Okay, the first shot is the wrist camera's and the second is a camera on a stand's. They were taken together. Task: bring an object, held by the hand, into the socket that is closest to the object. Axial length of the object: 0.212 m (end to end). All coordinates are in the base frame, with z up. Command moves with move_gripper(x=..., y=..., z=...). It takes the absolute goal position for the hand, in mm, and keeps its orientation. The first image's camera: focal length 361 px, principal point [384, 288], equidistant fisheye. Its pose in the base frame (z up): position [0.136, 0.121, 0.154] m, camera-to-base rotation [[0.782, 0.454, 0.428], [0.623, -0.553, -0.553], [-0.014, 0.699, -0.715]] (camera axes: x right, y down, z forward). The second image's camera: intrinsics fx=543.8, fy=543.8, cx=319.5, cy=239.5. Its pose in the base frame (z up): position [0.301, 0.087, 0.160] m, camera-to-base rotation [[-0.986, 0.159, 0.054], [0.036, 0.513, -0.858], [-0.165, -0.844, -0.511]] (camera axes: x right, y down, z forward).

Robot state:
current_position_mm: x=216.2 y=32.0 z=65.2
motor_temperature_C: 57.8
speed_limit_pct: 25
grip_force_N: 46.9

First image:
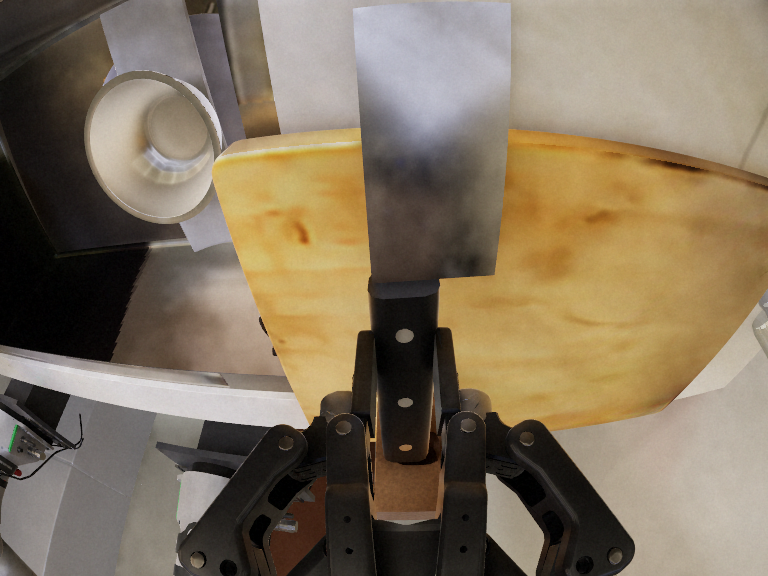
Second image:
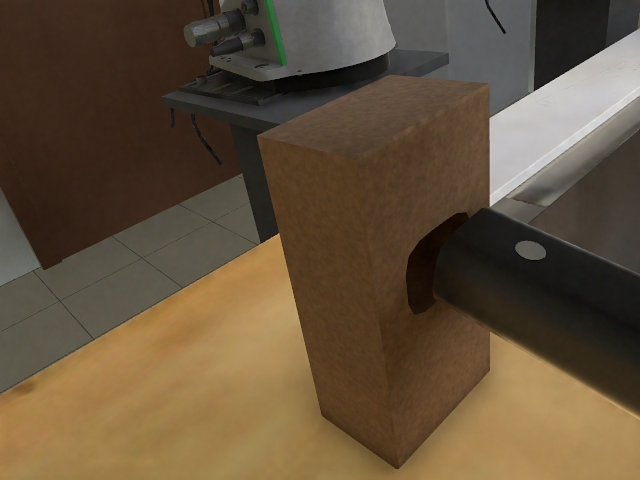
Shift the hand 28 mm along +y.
move_gripper(x=216.2, y=60.0, z=65.2)
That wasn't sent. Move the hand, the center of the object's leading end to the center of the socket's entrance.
move_gripper(x=221.8, y=35.0, z=64.8)
